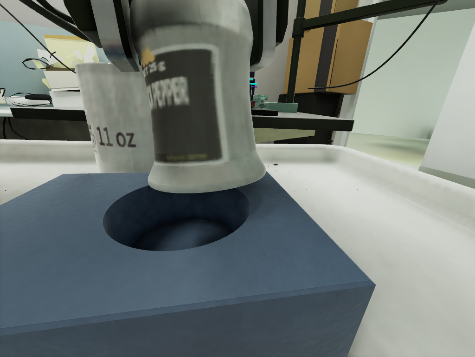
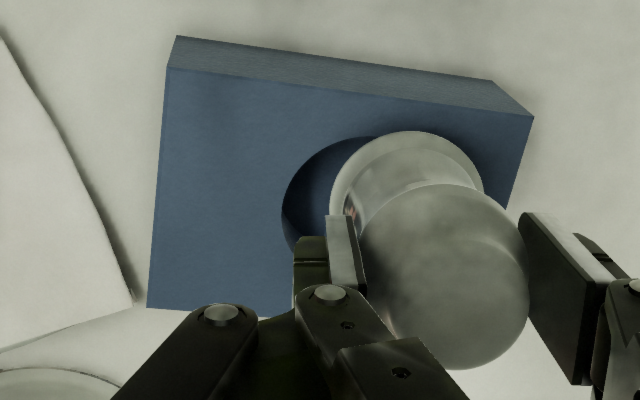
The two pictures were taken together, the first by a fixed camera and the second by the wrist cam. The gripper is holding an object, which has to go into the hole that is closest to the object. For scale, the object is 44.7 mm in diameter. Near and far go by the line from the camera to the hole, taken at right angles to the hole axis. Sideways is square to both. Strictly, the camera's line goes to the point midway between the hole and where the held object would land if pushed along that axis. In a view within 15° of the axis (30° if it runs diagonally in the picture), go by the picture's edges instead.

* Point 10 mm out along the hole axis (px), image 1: (181, 178)
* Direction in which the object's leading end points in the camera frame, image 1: [0.07, 0.97, 0.24]
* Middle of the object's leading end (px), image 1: (209, 175)
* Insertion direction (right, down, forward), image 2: [-0.11, -0.42, 0.90]
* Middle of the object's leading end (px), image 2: (406, 206)
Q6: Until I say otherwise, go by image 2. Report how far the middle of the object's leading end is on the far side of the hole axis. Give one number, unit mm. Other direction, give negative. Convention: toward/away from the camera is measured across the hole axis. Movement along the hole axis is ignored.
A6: -0.9
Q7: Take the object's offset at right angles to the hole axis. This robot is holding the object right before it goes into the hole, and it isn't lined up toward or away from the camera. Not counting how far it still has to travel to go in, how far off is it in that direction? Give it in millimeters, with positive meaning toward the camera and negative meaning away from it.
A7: +0.9 mm
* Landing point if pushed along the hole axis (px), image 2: (400, 194)
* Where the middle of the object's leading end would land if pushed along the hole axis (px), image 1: (209, 193)
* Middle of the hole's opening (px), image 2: (363, 213)
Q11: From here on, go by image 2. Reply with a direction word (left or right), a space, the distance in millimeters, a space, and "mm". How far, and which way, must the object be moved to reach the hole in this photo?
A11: left 12.4 mm
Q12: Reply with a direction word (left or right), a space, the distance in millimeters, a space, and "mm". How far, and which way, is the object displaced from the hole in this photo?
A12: right 12.4 mm
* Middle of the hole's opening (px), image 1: (183, 203)
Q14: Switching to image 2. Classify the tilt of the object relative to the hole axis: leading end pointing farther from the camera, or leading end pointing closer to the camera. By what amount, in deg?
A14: 9.1° farther
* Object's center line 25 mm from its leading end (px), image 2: (421, 235)
